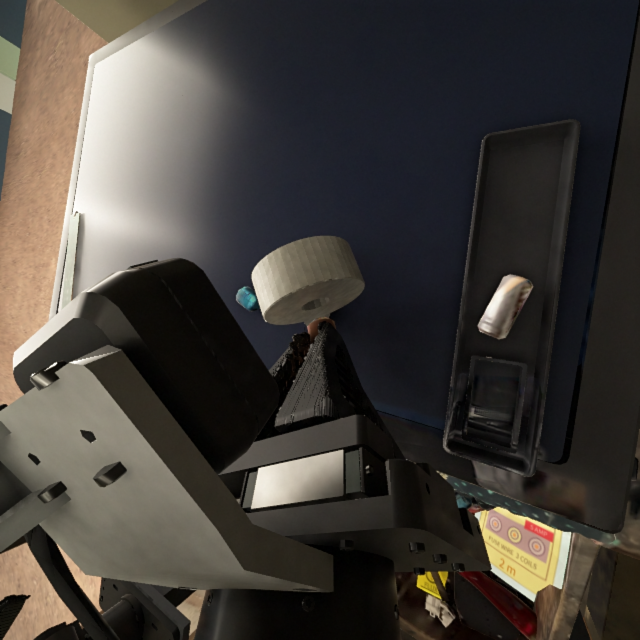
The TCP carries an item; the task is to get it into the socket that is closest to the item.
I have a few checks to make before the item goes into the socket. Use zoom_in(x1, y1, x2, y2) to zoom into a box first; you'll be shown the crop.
zoom_in(260, 260, 360, 360)
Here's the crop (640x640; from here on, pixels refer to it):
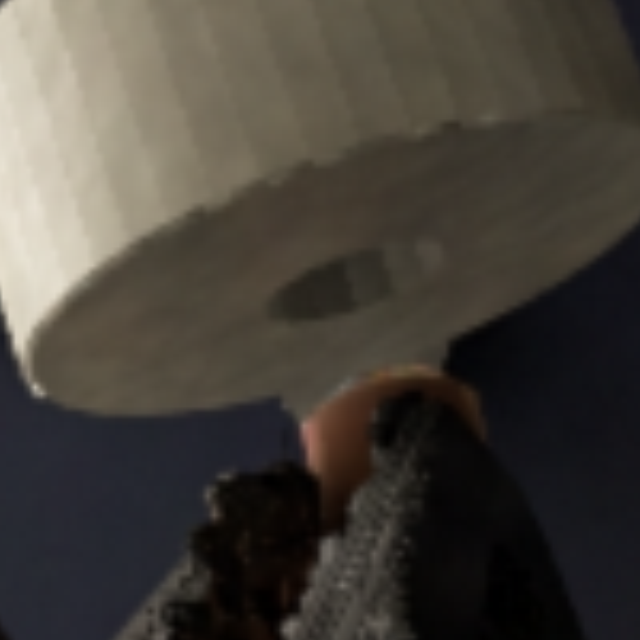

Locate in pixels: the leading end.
[385, 392]

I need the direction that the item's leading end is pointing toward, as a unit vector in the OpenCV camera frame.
[-0.20, -0.90, 0.39]

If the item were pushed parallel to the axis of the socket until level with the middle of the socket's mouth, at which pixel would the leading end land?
[350, 293]

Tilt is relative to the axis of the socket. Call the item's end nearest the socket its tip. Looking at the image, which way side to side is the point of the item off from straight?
Right

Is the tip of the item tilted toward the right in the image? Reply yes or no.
yes

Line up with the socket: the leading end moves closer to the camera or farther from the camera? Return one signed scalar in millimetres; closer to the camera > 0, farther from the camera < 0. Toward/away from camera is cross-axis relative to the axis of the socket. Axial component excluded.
2.5

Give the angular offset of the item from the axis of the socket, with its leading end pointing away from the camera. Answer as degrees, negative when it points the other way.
9

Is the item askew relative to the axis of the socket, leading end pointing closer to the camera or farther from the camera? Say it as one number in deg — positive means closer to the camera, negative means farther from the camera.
-9
